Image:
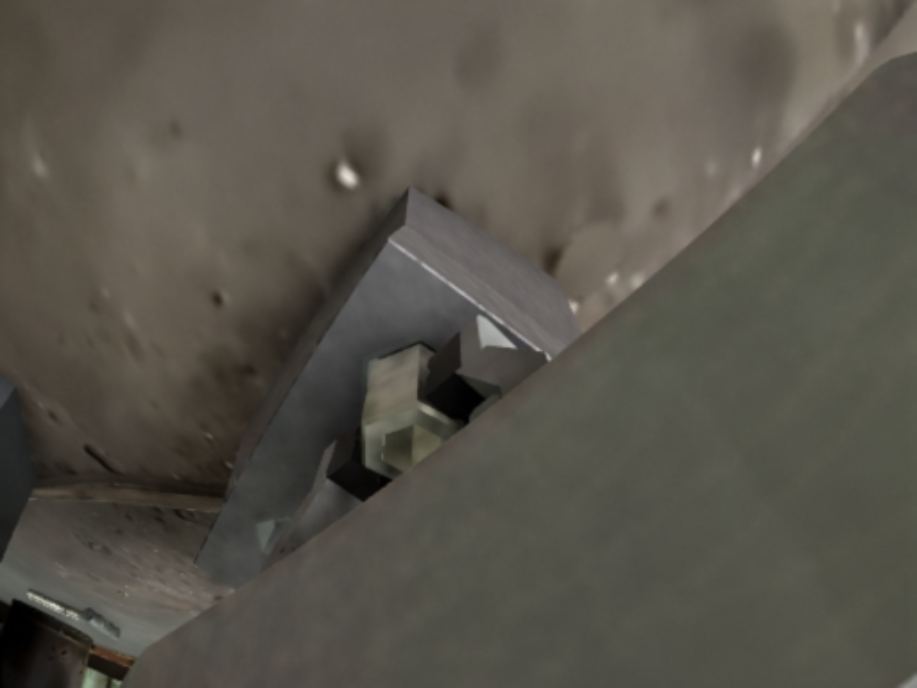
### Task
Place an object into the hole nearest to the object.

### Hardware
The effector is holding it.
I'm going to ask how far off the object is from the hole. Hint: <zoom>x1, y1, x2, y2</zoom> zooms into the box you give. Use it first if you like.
<zoom>230, 290, 480, 540</zoom>
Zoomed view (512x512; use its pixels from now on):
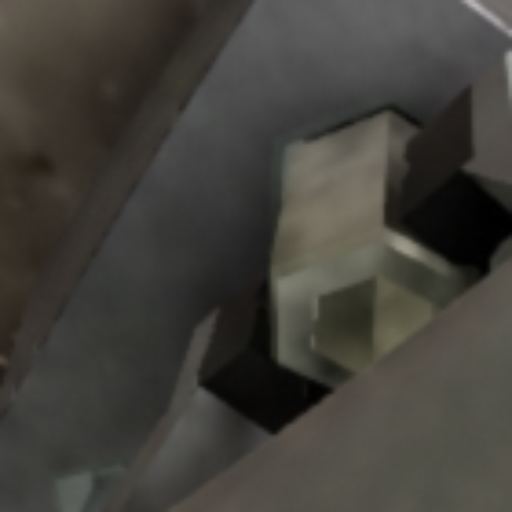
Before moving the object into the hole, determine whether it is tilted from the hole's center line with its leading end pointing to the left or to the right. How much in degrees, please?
left, 7 deg
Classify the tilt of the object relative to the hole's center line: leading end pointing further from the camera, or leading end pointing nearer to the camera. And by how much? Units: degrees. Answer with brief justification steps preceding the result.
Leading end at (381, 200)
20 mm back along its center line: (375, 316)
If it were straight, that would be at (355, 294)
The difference has a component of 17.5 px further from the camera
At about 8.35 px/mm, that's 17.5 / 8.35 = 2.1 mm
Its tail end leans asin(2.1 / 20) = 6° that way, so its leading end points nearer to the camera
So: nearer, 6 deg
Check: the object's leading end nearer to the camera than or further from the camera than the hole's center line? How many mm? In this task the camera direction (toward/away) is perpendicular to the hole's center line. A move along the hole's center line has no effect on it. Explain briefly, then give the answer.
Leading end at (381, 200), hole at (380, 213)
Gap along the axis ≈ 2.9 mm
Pushed straight in, it lands at (384, 189)
Its miss has a component of 24.4 px nearer to the camera
Scale that way ≈ 7.37 px/mm
Offset = 24.4 / 7.37 = 3.3 mm
So: nearer, 3.3 mm
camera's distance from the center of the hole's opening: 11.2 cm
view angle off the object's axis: 35 deg
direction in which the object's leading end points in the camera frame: [-0.05, -0.49, 0.87]
